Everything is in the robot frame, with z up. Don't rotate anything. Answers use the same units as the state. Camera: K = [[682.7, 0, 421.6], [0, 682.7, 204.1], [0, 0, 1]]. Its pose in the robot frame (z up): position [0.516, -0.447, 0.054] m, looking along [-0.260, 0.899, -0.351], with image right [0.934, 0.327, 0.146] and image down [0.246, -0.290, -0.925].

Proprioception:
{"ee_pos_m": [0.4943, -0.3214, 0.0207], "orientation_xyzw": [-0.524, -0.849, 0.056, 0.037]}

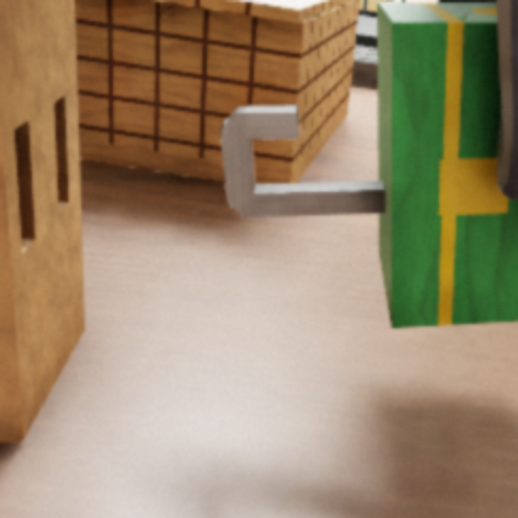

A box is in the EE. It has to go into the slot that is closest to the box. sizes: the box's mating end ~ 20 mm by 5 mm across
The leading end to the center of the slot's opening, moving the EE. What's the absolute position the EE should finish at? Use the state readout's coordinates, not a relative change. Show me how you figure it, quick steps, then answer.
Now at [0.4943, -0.3214, 0.0207]
Move by [-0.0283, -0.0091, -0.0029]
x: 0.4943 - 0.0283 = 0.4660
y: -0.3214 - 0.0091 = -0.3305
z: 0.0207 - 0.0029 = 0.0178
Answer: [0.4660, -0.3305, 0.0178]
